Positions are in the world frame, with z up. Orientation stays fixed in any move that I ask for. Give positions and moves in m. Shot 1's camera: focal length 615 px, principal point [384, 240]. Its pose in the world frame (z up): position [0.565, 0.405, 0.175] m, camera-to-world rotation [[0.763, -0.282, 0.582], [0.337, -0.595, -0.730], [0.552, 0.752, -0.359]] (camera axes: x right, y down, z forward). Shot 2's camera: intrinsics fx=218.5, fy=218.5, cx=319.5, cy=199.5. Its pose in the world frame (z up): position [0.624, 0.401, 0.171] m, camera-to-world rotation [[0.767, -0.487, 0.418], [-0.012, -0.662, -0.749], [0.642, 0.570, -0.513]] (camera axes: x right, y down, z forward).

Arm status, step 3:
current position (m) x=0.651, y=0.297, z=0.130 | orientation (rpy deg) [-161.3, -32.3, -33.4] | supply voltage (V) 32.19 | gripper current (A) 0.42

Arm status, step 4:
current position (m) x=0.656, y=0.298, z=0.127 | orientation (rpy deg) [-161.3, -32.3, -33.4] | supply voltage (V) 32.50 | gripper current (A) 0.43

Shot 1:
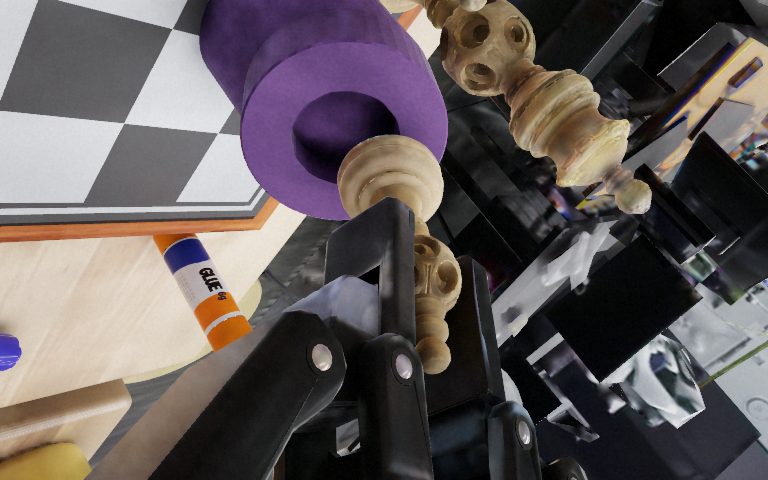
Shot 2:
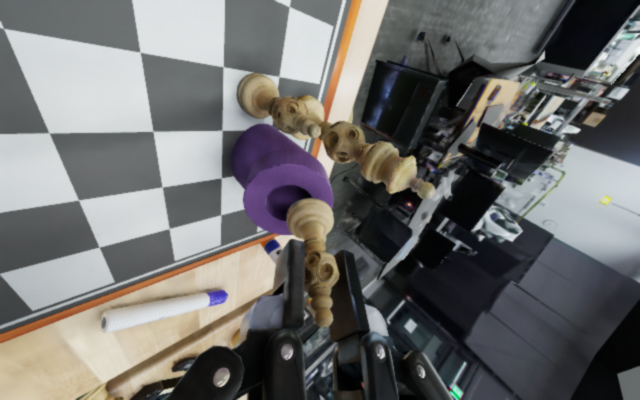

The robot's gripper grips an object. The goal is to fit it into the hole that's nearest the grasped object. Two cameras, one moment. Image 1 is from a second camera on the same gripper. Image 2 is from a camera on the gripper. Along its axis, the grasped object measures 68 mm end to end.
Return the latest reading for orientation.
[-161.3, -32.3, -33.4]
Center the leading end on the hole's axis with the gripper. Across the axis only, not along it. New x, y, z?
x=0.646, y=0.300, z=0.120
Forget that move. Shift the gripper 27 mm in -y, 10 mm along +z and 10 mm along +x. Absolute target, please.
x=0.666, y=0.271, z=0.137
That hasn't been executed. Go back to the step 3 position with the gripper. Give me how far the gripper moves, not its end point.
x=-0.005, y=-0.001, z=0.003
